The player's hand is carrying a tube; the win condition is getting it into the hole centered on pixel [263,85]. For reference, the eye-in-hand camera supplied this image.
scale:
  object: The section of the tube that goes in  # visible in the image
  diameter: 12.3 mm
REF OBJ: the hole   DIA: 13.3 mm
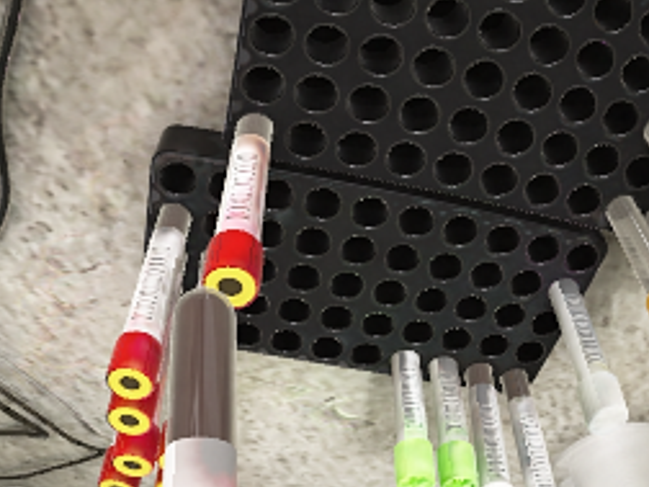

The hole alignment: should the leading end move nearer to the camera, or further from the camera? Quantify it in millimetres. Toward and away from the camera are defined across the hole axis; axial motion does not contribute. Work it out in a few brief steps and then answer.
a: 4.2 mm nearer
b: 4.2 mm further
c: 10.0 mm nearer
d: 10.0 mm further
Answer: Leading end at (204, 294), hole at (263, 85)
Gap along the axis ≈ 114.3 mm
Pushed straight in, it lands at (247, 71)
Its miss has a component of 11.4 px nearer to the camera
Scale that way ≈ 2.71 px/mm
Offset = 11.4 / 2.71 = 4.2 mm
Answer: b
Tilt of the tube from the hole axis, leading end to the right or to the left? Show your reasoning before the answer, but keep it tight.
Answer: Leading end at (204, 294)
30 mm back along its center line: (201, 426)
If it were straight, that would be at (183, 408)
The difference has a component of 21.2 px to the right
At about 5.77 px/mm, that's 21.2 / 5.77 = 3.7 mm
Its tail end leans asin(3.7 / 30) = 7° that way, so its leading end points to the left
Answer: Left
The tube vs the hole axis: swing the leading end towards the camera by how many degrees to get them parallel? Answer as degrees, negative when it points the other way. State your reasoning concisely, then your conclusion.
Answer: If it were straight, the tube would be seen about 41° from end-on
It's seen about 51° from end-on
Its tail end leans 51 - 41 = 10° further from the camera, so its leading end points nearer to the camera
Answer: -10
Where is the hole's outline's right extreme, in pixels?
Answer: (283, 88)
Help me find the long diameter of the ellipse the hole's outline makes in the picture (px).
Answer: 40 px
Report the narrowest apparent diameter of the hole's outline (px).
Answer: 36 px
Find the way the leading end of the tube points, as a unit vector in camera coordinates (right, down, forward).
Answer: [0.01, -0.81, 0.59]
